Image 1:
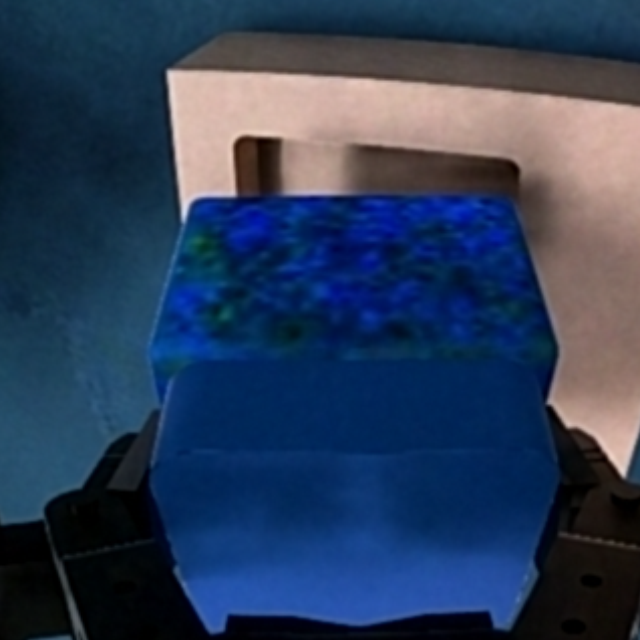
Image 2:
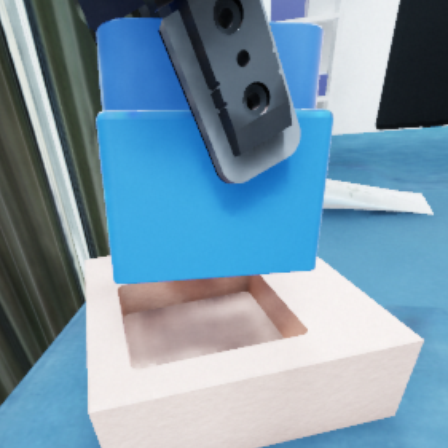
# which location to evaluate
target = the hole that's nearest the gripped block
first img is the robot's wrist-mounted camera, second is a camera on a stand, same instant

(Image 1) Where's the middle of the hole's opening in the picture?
(370, 273)
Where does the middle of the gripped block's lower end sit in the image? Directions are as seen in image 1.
(351, 320)
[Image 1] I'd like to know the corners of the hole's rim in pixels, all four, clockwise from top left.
(231, 134), (522, 160), (492, 396), (250, 362)
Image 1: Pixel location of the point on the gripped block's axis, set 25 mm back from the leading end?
(352, 405)
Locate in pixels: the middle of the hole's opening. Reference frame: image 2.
(200, 306)
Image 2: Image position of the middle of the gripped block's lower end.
(197, 260)
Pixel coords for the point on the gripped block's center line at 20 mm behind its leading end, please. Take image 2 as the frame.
(197, 203)
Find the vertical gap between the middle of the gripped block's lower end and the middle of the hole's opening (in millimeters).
20.0
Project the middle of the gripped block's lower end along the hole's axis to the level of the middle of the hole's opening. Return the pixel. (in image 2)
(201, 306)
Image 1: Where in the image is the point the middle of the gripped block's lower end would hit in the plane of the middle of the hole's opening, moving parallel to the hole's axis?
(370, 274)
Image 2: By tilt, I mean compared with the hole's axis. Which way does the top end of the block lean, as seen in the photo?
Right
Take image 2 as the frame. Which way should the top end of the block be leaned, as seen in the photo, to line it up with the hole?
Left
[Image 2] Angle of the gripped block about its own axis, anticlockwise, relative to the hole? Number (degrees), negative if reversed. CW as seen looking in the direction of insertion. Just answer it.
-1
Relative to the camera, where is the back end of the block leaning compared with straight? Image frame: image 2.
Away from the camera
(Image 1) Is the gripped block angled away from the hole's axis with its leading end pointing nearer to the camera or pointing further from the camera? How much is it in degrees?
2 deg nearer
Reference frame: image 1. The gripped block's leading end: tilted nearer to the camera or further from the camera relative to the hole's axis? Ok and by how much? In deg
2 deg nearer
